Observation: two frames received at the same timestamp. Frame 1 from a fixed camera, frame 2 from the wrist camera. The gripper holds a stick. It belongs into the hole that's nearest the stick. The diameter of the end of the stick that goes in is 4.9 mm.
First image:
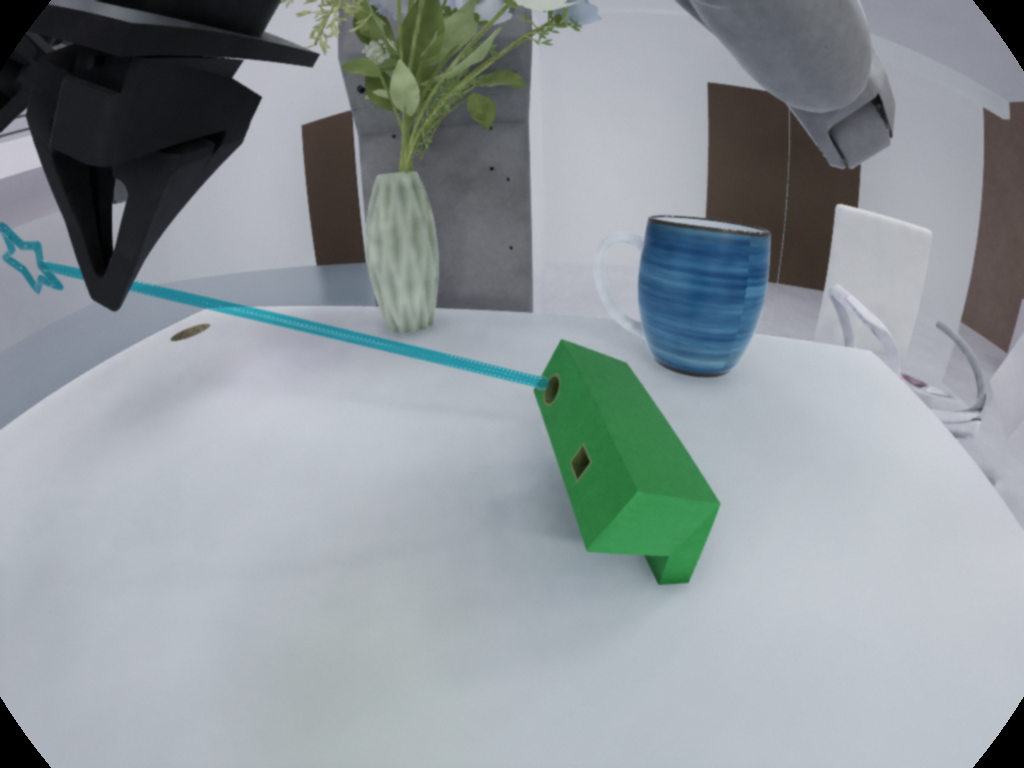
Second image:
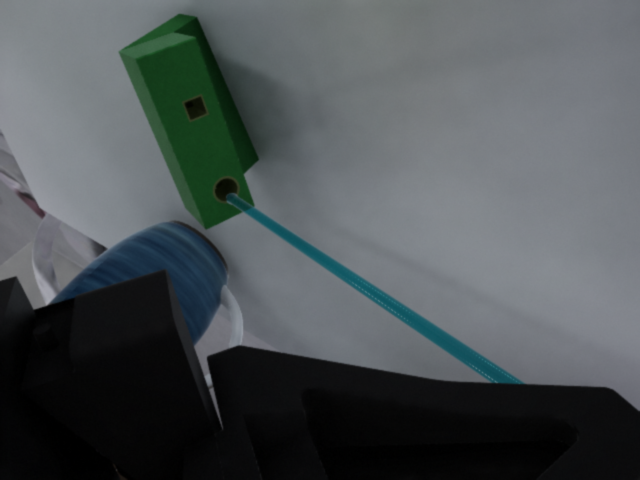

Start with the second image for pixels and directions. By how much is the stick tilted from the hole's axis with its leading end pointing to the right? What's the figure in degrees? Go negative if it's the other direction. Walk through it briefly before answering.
Leading end at (229, 197)
50 mm back along its center line: (288, 236)
If it were straight, that would be at (281, 239)
The difference has a component of 7.5 px to the right
At about 2.64 px/mm, that's 7.5 / 2.64 = 2.8 mm
Its tail end leans asin(2.8 / 50) = 3° that way, so its leading end points to the left
Answer: -3

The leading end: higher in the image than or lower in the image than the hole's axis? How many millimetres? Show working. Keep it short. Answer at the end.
Leading end at (229, 197), hole at (226, 189)
Gap along the axis ≈ 0.8 mm
Pushed straight in, it lands at (229, 196)
Its miss has a component of 7.0 px toward the bottom of the picture
Scale that way ≈ 2.26 px/mm
Offset = 7.0 / 2.26 = 3.1 mm
Answer: 3.1 mm lower

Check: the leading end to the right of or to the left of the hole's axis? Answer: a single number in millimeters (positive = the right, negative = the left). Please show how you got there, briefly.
Leading end at (229, 197), hole at (226, 189)
Gap along the axis ≈ 0.8 mm
Pushed straight in, it lands at (229, 196)
Its miss has a component of 2.2 px to the right
Scale that way ≈ 2.29 px/mm
Offset = 2.2 / 2.29 = 1.0 mm
Answer: 1.0

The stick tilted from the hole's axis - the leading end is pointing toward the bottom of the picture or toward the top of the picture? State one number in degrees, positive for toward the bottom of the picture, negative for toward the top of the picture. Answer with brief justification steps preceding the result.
Leading end at (229, 197)
50 mm back along its center line: (288, 236)
If it were straight, that would be at (281, 239)
The difference has a component of 1.6 px toward the top of the picture
At about 2.62 px/mm, that's 1.6 / 2.62 = 0.6 mm
Its tail end leans asin(0.6 / 50) = 1° that way, so its leading end points toward the bottom of the picture
Answer: 1
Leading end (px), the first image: (547, 384)
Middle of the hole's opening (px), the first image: (551, 389)
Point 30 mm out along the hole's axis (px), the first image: (470, 365)
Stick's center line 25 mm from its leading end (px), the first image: (480, 367)
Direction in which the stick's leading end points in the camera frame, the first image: [0.92, 0.22, 0.31]
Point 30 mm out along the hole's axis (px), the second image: (254, 212)
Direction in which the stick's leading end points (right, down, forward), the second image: [-0.54, -0.33, 0.77]
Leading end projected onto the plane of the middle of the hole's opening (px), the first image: (549, 384)
